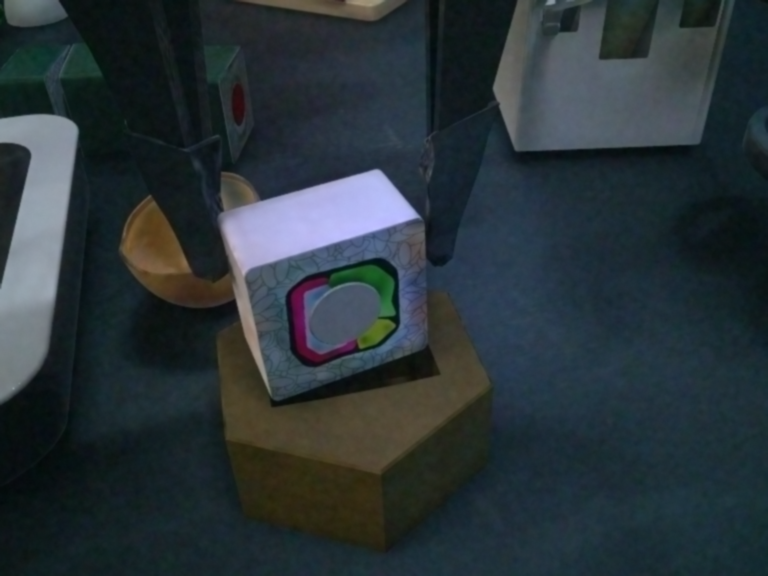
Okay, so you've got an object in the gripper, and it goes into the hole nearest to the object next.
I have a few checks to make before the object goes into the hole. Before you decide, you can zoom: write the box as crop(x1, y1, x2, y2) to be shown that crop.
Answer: crop(110, 40, 470, 400)
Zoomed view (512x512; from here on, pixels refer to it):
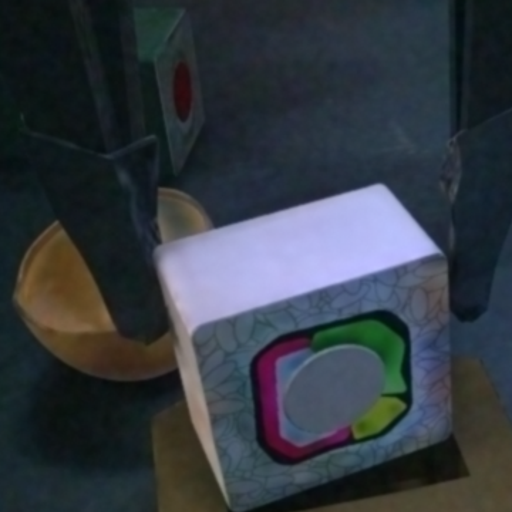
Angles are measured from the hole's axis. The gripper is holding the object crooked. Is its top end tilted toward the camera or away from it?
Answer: toward
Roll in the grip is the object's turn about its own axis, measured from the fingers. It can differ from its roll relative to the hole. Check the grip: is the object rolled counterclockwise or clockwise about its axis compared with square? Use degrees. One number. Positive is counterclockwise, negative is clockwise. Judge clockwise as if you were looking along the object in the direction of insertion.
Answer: 21
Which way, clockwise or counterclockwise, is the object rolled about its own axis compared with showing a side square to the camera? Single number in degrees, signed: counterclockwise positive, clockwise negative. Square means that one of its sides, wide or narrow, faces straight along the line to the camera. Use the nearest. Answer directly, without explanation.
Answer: 15
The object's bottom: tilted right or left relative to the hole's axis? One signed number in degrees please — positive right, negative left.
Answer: 1
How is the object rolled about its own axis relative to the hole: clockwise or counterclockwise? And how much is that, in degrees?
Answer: counterclockwise, 10°
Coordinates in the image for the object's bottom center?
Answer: (321, 433)
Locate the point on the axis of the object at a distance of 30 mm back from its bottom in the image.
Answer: (301, 285)
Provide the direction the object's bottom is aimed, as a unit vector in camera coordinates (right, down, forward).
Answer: [0.06, 0.76, 0.65]
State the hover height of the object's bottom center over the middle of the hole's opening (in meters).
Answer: 0.0043 m
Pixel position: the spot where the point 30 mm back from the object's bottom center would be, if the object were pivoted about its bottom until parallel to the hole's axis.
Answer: (305, 280)
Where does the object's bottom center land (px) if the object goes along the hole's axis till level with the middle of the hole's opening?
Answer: (323, 452)
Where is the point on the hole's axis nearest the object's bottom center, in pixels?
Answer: (336, 431)
